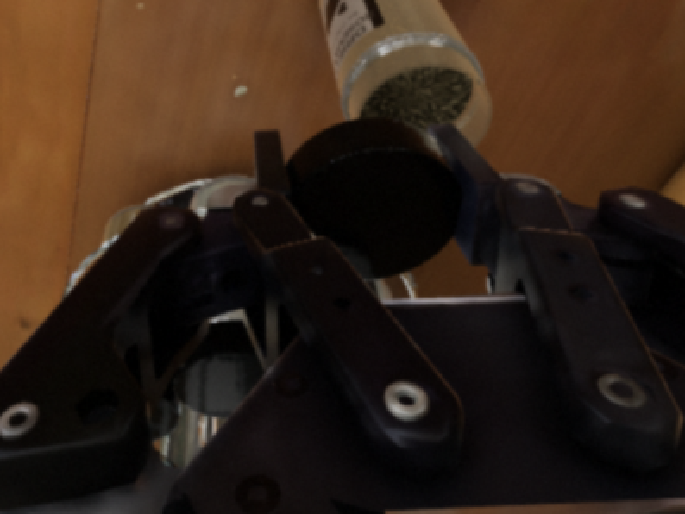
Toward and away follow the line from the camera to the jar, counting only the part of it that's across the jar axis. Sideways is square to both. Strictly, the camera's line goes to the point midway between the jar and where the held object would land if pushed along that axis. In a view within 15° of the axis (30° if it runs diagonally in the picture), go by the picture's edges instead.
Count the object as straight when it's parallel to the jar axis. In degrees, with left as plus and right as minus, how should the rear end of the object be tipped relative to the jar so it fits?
+3.5°

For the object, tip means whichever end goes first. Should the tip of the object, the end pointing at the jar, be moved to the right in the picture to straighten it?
Yes

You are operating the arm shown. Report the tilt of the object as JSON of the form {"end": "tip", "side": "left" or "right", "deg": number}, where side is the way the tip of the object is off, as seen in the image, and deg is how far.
{"end": "tip", "side": "left", "deg": 3.5}

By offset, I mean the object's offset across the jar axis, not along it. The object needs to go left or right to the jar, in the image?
Right

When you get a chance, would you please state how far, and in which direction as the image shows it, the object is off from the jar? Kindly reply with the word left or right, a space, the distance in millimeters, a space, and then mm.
left 20.6 mm
